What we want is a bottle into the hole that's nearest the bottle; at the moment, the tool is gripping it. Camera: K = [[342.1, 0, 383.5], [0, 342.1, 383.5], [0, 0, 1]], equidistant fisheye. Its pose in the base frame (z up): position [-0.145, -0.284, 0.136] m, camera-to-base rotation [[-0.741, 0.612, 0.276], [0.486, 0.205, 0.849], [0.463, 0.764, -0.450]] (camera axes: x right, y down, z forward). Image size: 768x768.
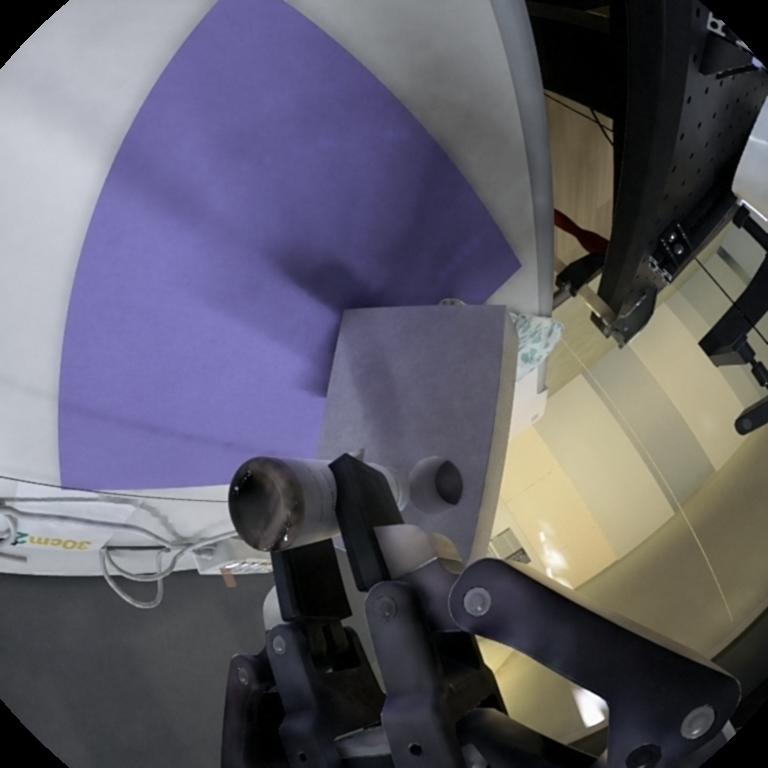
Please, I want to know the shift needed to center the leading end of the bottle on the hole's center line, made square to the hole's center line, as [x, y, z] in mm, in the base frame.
[-13.8, 0.0, 6.8]
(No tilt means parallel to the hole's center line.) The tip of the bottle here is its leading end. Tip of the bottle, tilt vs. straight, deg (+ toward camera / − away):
-5°
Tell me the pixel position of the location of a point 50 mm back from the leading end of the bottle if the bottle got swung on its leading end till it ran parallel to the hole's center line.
[310, 499]
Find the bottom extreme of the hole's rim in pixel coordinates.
[438, 514]
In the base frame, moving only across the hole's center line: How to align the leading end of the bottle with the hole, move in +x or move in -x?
-x
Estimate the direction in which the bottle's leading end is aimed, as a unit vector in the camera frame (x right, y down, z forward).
[0.41, 0.23, 0.88]
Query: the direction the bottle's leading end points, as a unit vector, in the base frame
[0.08, 1.00, -0.04]
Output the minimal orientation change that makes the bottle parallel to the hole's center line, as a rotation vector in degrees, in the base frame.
[2, 0, 4]
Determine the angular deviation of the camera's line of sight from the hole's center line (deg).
21 degrees
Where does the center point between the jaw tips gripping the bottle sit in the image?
[324, 492]
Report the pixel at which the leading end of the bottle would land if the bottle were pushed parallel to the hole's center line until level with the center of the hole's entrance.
[403, 488]
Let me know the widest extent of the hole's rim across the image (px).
59 px
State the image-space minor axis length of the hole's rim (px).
55 px
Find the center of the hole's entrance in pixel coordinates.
[434, 485]
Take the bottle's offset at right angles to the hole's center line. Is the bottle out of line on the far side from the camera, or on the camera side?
On the far side from the camera, 15.4 mm.
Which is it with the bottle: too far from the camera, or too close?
Too far from the camera, 15.4 mm.
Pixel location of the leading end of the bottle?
[388, 491]
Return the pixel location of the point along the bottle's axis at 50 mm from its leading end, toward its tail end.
[321, 499]
